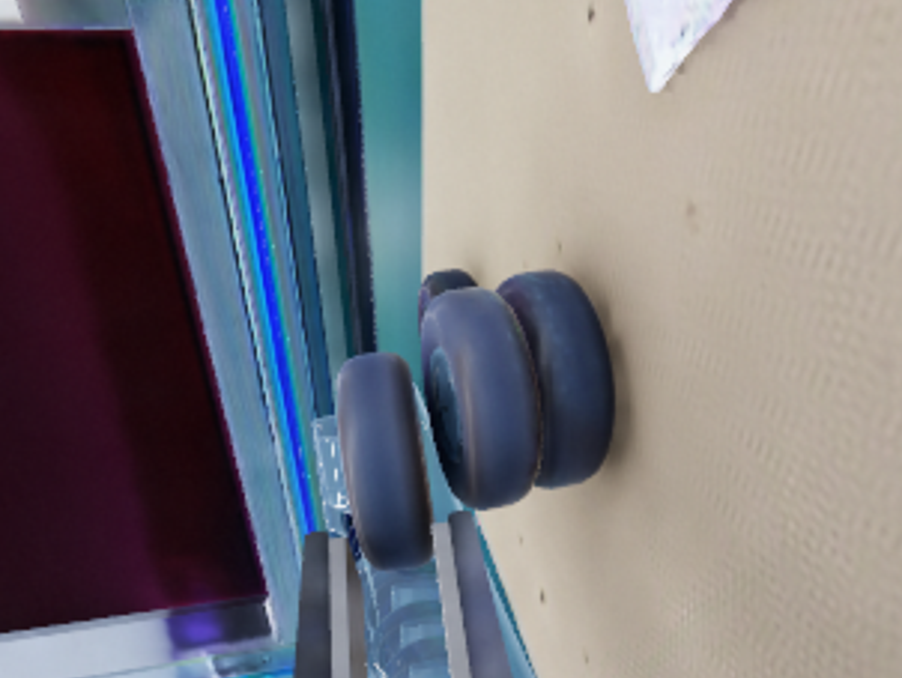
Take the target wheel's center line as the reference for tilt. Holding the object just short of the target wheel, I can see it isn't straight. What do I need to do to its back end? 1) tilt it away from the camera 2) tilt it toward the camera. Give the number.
2
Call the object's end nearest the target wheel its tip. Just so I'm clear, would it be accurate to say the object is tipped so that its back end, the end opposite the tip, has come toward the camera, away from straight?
No
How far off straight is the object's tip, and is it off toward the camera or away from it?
10°, toward the camera
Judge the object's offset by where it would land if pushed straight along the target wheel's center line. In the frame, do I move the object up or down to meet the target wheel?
up
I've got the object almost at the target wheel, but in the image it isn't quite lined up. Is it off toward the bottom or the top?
bottom
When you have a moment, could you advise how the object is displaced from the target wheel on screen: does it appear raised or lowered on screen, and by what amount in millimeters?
Lowered, 9.5 mm
